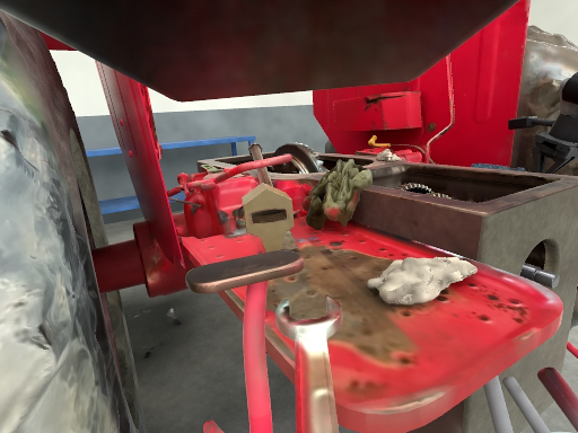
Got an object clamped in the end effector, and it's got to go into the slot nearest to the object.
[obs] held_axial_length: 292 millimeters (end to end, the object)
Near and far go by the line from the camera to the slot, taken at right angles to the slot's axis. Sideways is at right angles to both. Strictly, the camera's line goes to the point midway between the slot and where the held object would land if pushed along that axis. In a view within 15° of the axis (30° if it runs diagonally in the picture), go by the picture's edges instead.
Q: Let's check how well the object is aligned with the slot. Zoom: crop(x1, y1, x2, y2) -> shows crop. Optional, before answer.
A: crop(160, 103, 490, 433)
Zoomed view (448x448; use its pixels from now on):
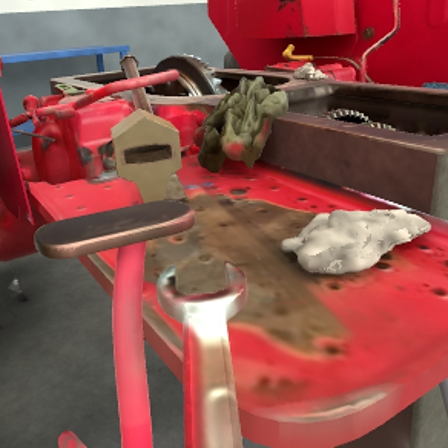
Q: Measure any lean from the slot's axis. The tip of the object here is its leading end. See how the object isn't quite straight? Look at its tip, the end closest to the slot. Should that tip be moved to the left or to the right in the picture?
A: Left
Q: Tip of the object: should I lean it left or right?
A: Left.
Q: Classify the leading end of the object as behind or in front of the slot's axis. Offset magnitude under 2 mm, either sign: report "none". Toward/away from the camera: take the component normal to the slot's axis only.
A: in front
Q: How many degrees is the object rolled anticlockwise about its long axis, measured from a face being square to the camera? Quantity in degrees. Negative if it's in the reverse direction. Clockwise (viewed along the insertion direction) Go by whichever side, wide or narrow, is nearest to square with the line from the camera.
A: 1
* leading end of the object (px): [200, 268]
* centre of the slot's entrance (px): [148, 153]
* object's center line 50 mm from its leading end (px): [206, 354]
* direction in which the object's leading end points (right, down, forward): [0.02, -0.30, 0.95]
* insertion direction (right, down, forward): [-0.18, -0.26, 0.95]
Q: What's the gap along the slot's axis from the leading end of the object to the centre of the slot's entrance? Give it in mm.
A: Hard to tell from this far: about 195 to 234 mm. A closer look would settle it.
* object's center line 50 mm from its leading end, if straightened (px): [237, 347]
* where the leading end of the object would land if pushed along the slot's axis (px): [144, 149]
